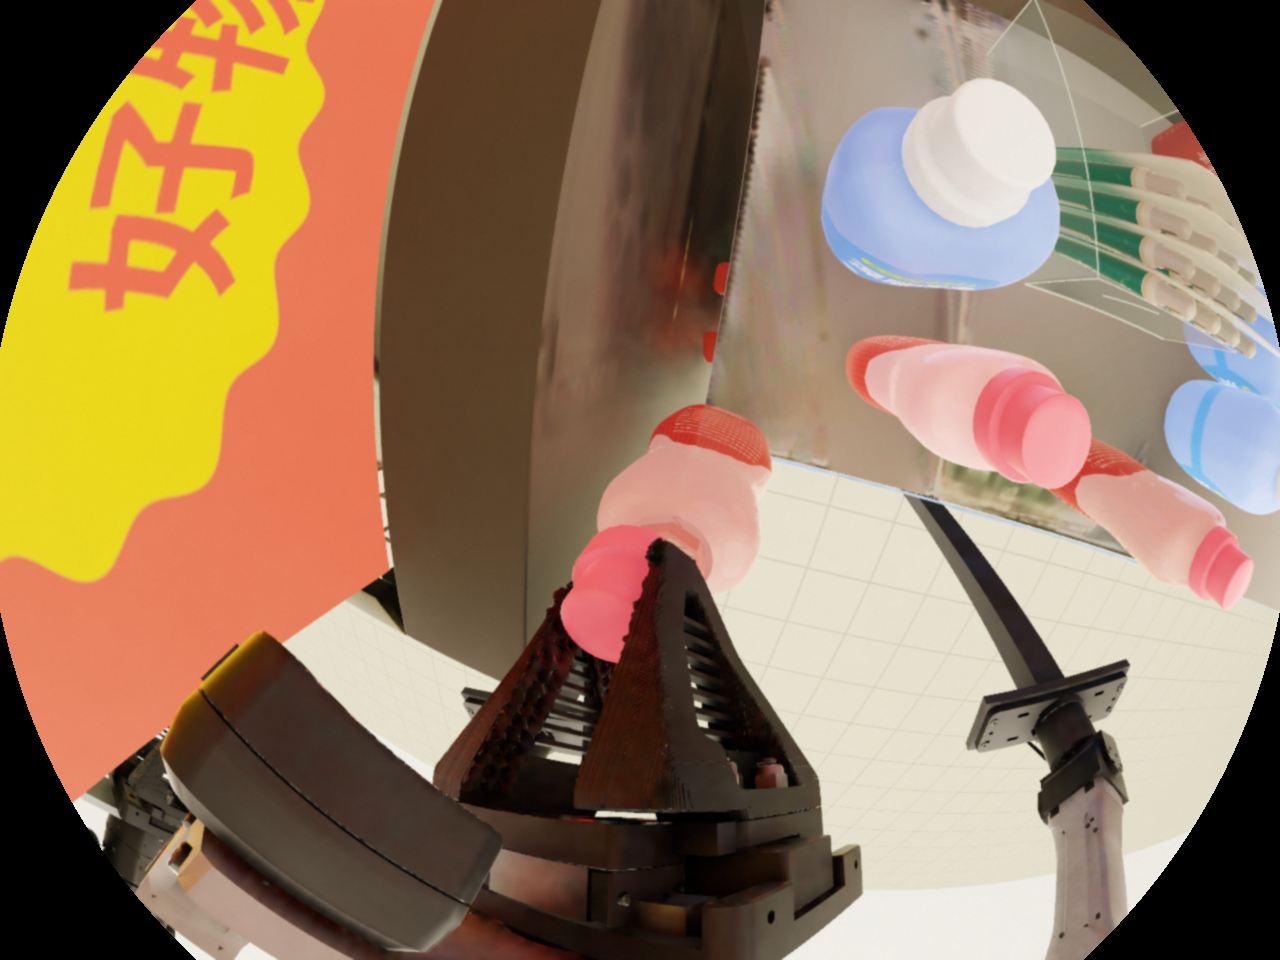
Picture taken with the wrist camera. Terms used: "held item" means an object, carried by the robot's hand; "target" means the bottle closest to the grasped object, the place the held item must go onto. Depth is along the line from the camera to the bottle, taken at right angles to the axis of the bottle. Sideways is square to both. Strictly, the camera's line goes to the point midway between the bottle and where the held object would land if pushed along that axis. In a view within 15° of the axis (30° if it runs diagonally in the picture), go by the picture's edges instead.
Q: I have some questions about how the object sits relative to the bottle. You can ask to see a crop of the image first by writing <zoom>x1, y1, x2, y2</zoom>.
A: <zoom>530, 460, 780, 710</zoom>
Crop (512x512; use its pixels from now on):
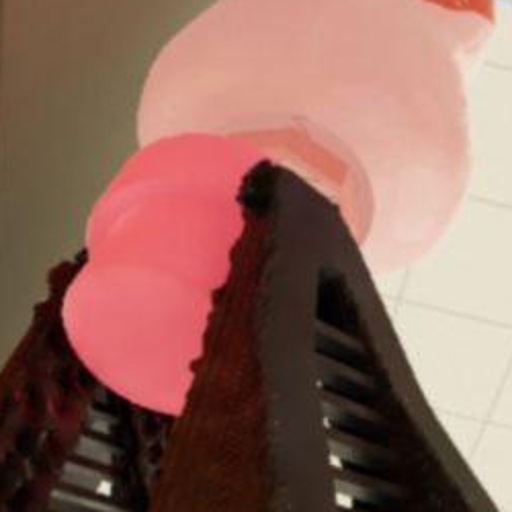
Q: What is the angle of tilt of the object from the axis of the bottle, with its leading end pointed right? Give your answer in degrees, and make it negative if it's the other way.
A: 1
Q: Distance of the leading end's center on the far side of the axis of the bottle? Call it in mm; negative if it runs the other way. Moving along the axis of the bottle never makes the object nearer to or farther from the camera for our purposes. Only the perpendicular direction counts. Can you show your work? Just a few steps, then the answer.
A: Leading end at (217, 234), bottle at (266, 223)
Gap along the axis ≈ 14.5 mm
Pushed straight on, it lands at (241, 190)
Its miss has a component of 18.2 px closer to the camera
Scale that way ≈ 4.9 px/mm
Offset = 18.2 / 4.9 = 3.7 mm
Answer: -3.7
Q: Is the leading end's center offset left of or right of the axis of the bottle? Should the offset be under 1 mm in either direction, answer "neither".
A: Left
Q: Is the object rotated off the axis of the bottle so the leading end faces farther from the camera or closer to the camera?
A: Closer
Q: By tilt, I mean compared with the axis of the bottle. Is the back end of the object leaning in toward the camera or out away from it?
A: away
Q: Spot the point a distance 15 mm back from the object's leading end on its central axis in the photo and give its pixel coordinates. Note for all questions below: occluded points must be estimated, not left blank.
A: (184, 294)
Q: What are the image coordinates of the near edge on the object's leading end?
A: (259, 149)
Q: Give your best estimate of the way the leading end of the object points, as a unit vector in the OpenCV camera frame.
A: [0.32, -0.40, 0.86]
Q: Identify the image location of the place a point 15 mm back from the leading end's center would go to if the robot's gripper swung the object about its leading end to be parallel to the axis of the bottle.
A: (188, 288)
